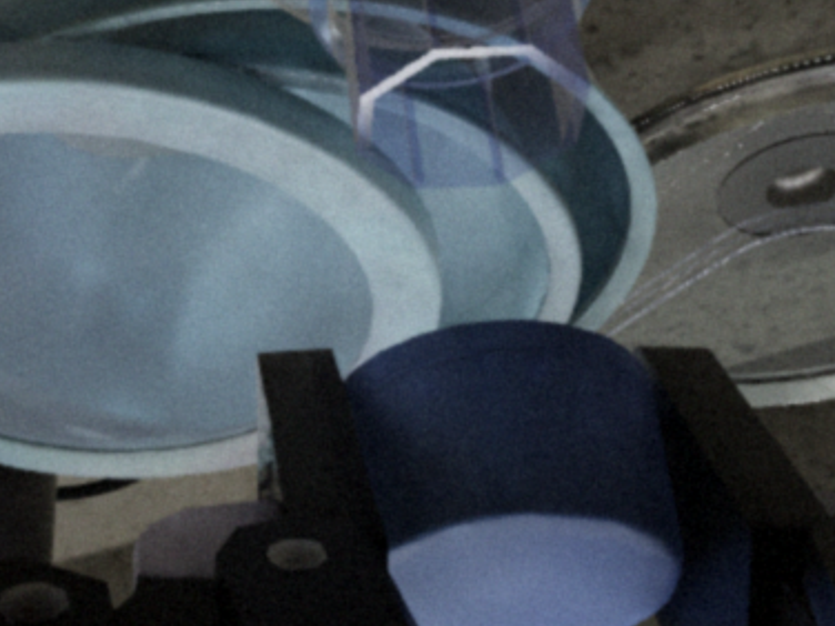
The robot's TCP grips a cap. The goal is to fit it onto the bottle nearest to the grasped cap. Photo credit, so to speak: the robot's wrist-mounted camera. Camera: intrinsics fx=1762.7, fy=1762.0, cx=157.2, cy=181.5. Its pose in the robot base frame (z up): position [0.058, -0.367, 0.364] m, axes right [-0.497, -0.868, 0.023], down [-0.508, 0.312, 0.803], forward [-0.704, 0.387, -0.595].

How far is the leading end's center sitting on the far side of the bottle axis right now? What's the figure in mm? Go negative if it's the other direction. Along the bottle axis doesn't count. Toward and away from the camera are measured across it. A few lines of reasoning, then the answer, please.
Leading end at (488, 409), bottle at (470, 120)
Gap along the axis ≈ 31.2 mm
Pushed straight on, it lands at (448, 145)
Its miss has a component of 21.2 px away from the camera
Scale that way ≈ 5.85 px/mm
Offset = 21.2 / 5.85 = 3.6 mm
So: 3.6

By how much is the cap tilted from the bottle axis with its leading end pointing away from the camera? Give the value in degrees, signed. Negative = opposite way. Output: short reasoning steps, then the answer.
If it were straight, the cap would be seen about 62° from end-on
It's seen about 59° from end-on
Its back end leans 62 - 59 = 3° toward the camera, so its leading end points away from the camera
So: 3

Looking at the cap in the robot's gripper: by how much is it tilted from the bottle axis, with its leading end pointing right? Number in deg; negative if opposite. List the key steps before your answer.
Leading end at (488, 409)
10 mm back along its center line: (502, 504)
If it were straight, that would be at (503, 506)
The difference has a component of 1.2 px left
At about 11.24 px/mm, that's 1.2 / 11.24 = 0.1 mm
Its back end leans asin(0.1 / 10) = 1° that way, so its leading end points right
So: 1

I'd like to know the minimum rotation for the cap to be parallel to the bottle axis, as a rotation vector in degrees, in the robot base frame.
[0, -3, 0]

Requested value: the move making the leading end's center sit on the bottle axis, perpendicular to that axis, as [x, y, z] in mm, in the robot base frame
[2.7, -3.6, 0.0]

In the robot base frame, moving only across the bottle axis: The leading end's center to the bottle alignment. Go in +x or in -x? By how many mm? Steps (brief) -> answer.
Move right ≈ 2.6 mm, along [-0.28, -0.96, 0.00]
Move away from the camera ≈ -3.6 mm, along [-0.96, 0.28, 0.00]
x: 2.6 × -0.28 + -3.6 × -0.96 = 2.7 mm
So: +x, 2.7 mm

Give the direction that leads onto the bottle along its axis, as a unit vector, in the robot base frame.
[0.00, 0.00, -1.00]

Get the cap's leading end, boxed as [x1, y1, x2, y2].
[329, 317, 652, 488]

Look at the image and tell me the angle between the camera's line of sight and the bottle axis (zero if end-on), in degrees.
52°

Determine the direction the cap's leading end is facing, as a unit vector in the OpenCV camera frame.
[0.00, -0.78, 0.63]
